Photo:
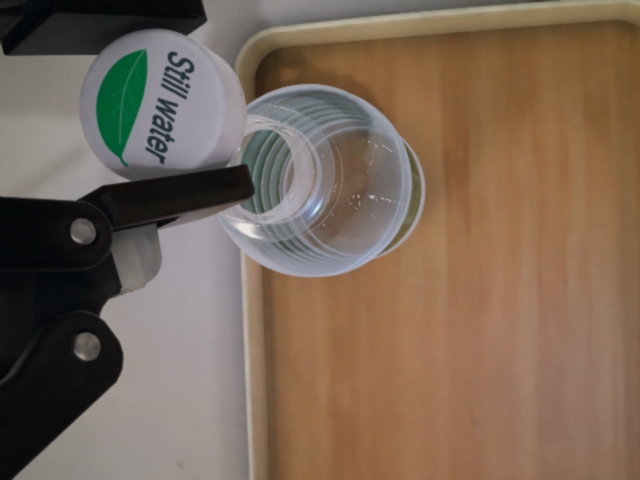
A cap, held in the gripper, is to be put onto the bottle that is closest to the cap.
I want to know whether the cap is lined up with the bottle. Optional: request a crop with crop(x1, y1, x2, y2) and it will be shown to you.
crop(0, 0, 370, 370)
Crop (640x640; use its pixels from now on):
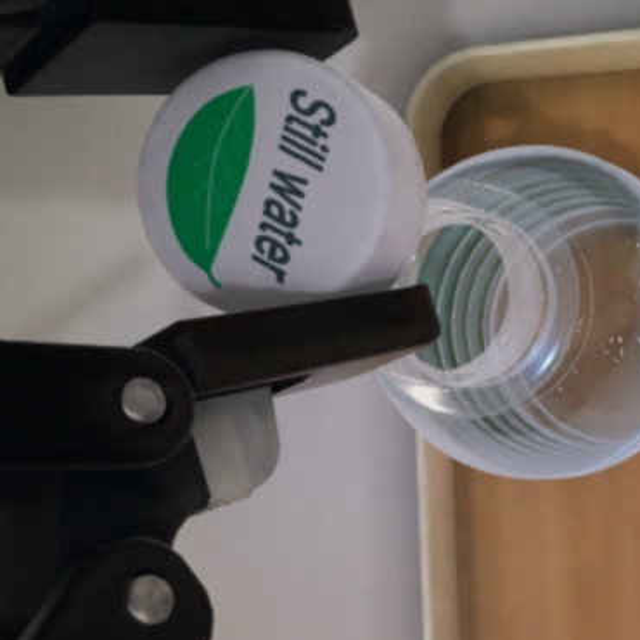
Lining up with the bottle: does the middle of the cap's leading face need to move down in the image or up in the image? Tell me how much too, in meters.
Down, 0.0072 m
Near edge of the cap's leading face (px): (423,233)
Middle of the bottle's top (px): (428,292)
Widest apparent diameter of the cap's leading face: 256 px
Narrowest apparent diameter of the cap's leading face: 243 px
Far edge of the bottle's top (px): (341,267)
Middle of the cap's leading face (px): (303,200)
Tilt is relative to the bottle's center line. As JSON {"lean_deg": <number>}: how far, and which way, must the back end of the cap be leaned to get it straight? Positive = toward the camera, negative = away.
{"lean_deg": -3}
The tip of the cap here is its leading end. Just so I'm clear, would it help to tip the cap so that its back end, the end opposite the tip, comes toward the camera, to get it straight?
No
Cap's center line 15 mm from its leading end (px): (261,183)
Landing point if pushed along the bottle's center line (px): (329,209)
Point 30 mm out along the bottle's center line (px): (351,276)
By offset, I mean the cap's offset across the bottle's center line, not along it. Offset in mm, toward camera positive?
-16.5 mm
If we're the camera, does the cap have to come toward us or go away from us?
toward us
